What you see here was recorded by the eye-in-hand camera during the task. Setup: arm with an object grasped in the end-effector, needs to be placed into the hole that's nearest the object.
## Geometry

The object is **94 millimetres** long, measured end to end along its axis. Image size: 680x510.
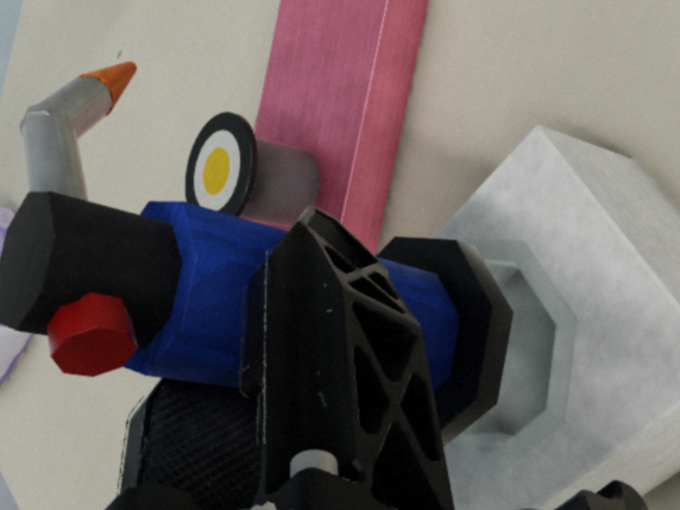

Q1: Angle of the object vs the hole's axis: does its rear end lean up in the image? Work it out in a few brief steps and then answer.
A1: Leading end at (425, 342)
50 mm back along its center line: (248, 305)
If it were straight, that would be at (247, 329)
The difference has a component of 24.5 px up in the image
At about 5.27 px/mm, that's 24.5 / 5.27 = 4.6 mm
Its rear end leans asin(4.6 / 50) = 5° that way, so its leading end points down in the image
So: Yes

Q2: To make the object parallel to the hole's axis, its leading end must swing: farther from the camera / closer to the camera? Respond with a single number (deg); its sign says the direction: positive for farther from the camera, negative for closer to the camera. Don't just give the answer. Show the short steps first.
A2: If it were straight, the object would be seen about 42° from end-on
It's seen about 43° from end-on
Its rear end leans 43 - 42 = 1° farther from the camera, so its leading end points closer to the camera
So: 1

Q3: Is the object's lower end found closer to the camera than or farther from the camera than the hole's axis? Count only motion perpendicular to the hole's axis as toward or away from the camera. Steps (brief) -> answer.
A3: Leading end at (425, 342), hole at (471, 351)
Gap along the axis ≈ 29.9 mm
Pushed straight in, it lands at (505, 347)
Its miss has a component of 34.1 px closer to the camera
Scale that way ≈ 3.14 px/mm
Offset = 34.1 / 3.14 = 10.9 mm
So: Closer
